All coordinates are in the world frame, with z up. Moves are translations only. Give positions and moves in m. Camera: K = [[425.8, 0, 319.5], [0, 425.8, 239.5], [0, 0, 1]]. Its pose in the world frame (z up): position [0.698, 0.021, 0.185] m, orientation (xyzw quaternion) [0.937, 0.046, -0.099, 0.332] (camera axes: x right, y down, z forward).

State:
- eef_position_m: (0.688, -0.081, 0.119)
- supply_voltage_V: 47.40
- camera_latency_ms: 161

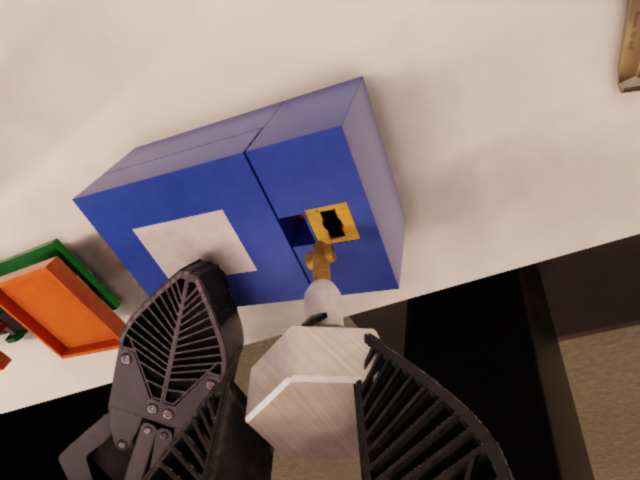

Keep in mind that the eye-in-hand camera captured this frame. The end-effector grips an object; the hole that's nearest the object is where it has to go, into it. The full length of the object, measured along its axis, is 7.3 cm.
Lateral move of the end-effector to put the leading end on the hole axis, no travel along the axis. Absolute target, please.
(0.691, -0.079, 0.119)

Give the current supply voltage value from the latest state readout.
47.40 V
